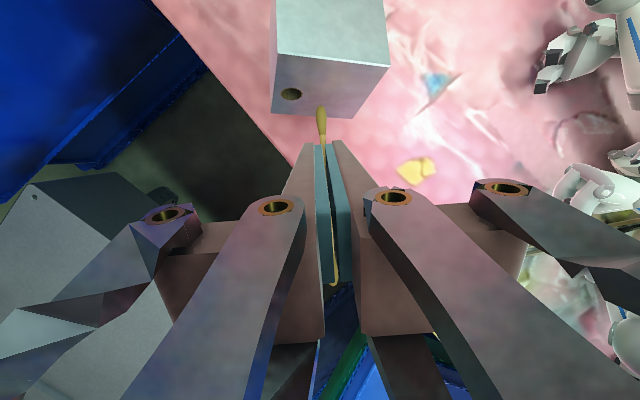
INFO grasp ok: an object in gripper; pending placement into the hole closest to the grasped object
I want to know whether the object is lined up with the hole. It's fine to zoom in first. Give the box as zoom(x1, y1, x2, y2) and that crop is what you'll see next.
zoom(250, 50, 360, 160)
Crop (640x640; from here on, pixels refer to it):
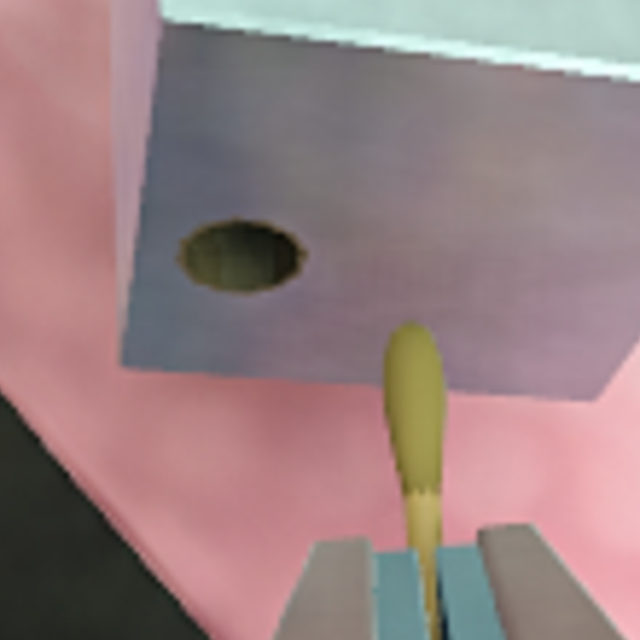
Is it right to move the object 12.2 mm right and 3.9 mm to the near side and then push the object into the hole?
No. That move goes the wrong way. Tilt the object's rear end 7° to the near side, pivoting on its leading end. Move the object 12.2 mm left and 3.9 mm to the near side. Then slide it straight in.
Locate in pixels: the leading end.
[409, 325]
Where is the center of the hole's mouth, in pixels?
[242, 257]
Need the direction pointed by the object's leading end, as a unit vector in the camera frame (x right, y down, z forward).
[-0.07, -0.99, 0.07]
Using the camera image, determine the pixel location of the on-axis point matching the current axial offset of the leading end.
[243, 302]
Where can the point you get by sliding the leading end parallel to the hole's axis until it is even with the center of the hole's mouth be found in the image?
[406, 281]
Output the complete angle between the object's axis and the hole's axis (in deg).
7
